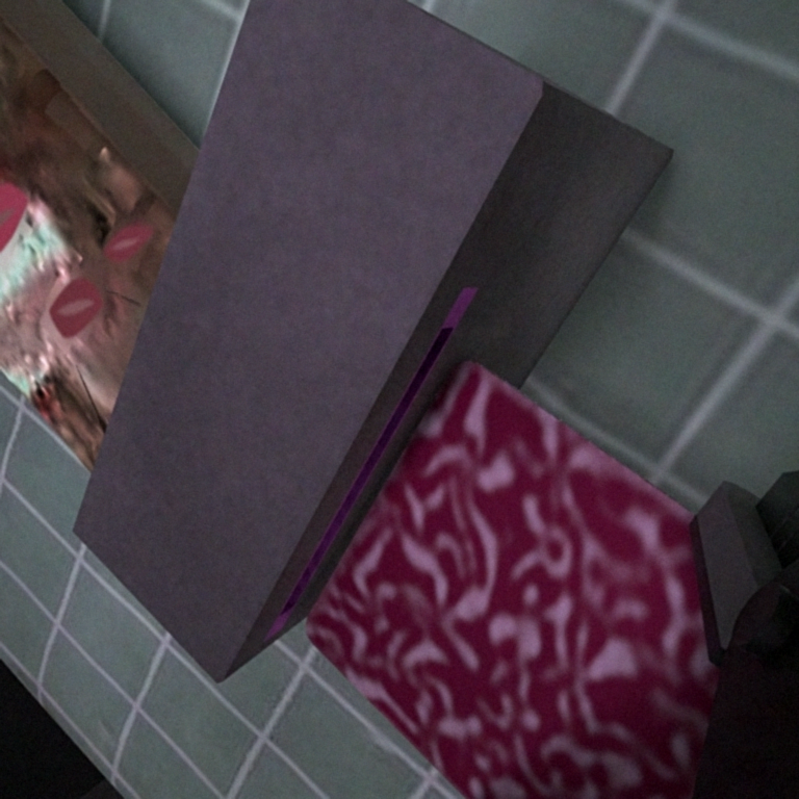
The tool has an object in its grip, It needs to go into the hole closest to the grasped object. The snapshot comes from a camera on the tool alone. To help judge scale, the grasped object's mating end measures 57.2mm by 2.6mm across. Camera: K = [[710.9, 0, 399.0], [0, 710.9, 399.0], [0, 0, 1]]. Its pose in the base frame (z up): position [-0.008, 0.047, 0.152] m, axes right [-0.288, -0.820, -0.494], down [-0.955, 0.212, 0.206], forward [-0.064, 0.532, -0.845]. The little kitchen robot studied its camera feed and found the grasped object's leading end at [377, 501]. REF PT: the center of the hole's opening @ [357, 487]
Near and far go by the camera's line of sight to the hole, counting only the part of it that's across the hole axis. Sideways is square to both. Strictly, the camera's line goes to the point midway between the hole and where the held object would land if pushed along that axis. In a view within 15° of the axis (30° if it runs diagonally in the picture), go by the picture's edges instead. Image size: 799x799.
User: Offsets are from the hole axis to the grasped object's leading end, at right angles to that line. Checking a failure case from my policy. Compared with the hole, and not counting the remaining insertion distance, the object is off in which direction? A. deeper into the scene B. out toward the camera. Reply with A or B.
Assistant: A
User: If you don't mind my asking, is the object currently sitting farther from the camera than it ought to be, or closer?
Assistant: farther
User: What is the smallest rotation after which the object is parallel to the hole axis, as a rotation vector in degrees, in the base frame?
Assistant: [3, -4, -3]
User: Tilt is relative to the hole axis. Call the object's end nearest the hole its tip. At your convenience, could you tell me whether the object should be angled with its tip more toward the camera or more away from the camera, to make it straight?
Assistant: Toward
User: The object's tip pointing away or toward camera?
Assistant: away
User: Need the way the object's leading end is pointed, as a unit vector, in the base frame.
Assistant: [0.72, 0.69, -0.08]
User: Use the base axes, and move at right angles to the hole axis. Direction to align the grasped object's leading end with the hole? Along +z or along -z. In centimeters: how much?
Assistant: +z, 0.7 cm
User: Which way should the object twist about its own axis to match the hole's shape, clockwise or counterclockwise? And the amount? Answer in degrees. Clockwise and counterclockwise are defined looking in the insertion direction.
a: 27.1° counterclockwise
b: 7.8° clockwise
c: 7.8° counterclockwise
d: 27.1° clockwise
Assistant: c
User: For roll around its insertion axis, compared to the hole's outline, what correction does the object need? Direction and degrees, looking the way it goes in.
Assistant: Counterclockwise 7.8°
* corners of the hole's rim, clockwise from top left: [441, 328], [455, 324], [293, 606], [277, 618]
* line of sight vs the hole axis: 74.7°
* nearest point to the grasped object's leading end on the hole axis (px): [365, 494]
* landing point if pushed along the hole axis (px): [369, 494]
